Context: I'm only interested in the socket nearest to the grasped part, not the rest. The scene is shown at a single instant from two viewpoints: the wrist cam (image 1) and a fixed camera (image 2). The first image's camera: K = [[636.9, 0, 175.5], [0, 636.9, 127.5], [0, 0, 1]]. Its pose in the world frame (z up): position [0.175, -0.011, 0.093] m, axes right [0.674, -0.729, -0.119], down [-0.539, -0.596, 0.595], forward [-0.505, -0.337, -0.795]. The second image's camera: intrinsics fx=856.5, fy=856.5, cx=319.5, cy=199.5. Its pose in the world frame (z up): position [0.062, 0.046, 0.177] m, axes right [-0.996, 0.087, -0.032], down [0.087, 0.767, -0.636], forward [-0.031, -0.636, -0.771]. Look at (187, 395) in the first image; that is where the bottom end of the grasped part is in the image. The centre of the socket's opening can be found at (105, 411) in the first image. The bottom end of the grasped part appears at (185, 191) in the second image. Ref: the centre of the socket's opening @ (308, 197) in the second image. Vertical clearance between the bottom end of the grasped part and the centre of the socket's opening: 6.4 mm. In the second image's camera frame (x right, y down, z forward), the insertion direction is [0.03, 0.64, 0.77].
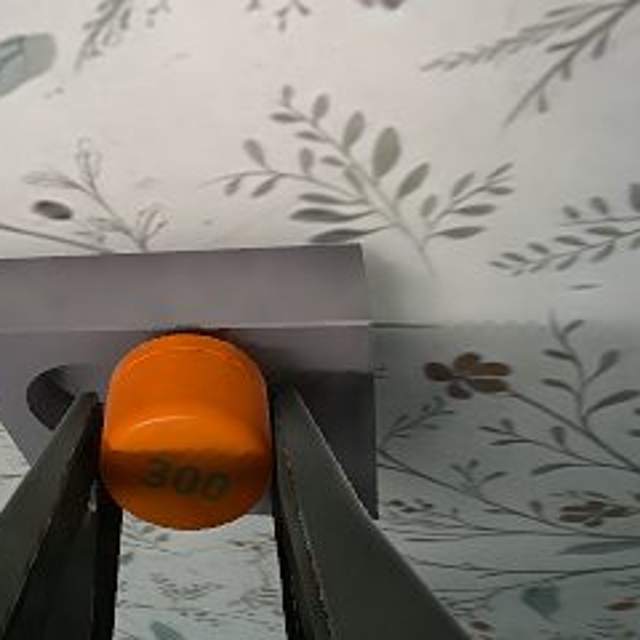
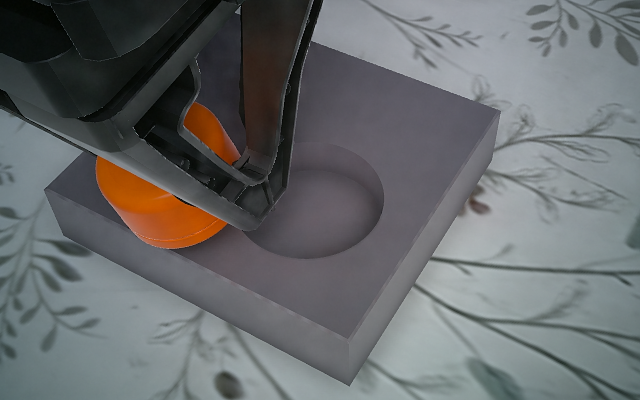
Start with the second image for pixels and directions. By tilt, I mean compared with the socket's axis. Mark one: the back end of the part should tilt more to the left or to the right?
right
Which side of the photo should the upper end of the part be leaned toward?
The right.
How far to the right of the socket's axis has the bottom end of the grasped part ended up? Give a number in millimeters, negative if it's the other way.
-28.2
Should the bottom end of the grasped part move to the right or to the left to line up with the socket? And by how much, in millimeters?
right, 28.2 mm
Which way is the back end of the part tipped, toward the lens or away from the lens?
Toward the lens
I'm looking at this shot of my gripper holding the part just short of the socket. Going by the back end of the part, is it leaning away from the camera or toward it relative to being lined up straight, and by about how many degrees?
Toward the camera, 4.8°
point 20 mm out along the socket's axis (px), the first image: (84, 507)
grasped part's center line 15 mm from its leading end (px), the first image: (186, 464)
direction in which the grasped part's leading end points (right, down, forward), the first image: [0.03, -0.39, 0.92]
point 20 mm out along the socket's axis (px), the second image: (304, 139)
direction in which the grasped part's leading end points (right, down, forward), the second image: [0.25, 0.52, 0.82]
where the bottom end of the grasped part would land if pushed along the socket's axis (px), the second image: (190, 208)
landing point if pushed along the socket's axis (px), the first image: (190, 366)
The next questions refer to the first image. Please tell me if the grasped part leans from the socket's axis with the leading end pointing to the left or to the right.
left
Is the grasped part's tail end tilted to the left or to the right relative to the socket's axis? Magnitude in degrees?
right, 3.0 degrees
